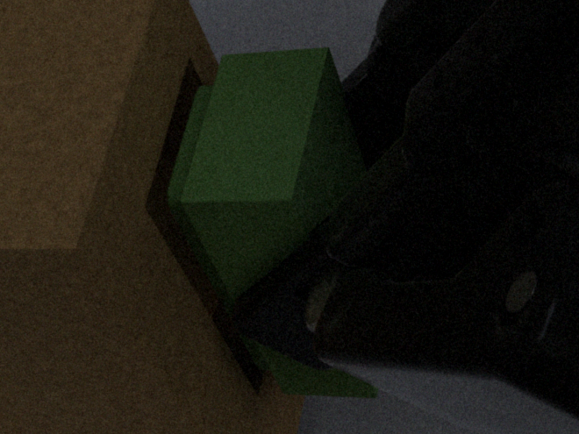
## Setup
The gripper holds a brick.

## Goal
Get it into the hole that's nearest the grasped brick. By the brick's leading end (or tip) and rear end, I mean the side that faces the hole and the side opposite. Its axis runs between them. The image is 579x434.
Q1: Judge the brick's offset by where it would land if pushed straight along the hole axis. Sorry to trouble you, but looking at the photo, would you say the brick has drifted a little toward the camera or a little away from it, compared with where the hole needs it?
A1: toward

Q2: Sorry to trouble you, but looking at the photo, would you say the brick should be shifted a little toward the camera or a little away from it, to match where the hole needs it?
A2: away

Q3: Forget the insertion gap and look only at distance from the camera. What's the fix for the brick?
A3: Move it away from the camera.
